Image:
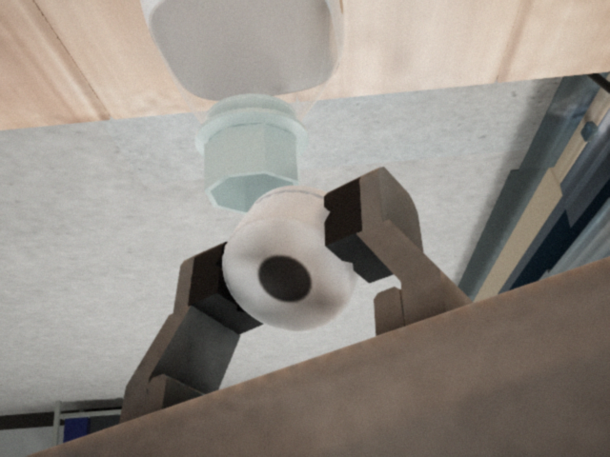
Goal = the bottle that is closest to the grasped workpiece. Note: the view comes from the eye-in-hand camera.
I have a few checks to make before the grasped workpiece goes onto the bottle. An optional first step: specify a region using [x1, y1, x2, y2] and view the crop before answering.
[160, 60, 520, 420]
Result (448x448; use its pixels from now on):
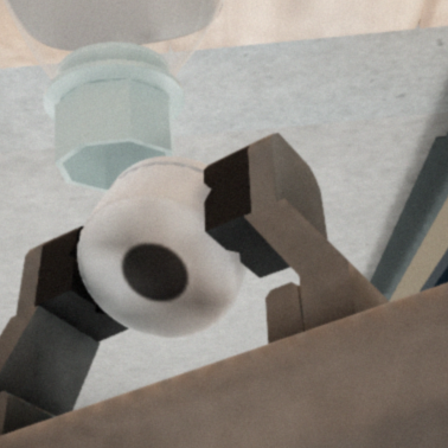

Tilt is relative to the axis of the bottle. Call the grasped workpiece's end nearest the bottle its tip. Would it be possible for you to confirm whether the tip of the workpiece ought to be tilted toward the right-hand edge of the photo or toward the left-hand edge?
It ought to be tilted toward the left-hand edge.
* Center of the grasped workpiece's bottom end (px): (179, 225)

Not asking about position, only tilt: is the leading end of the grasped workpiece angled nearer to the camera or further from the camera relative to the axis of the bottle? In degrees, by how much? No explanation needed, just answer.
Further, 37 degrees

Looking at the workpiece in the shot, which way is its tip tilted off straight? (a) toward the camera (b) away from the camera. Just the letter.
b

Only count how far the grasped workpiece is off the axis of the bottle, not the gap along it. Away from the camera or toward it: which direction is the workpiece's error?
Toward the camera.

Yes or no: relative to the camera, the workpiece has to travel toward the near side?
No
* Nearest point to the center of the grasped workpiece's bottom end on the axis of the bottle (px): (119, 234)
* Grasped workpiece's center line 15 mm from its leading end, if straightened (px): (184, 297)
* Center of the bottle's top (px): (117, 167)
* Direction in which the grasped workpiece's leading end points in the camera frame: [0.26, -0.48, 0.84]
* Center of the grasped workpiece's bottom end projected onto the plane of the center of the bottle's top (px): (174, 157)
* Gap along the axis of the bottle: 15.4 mm
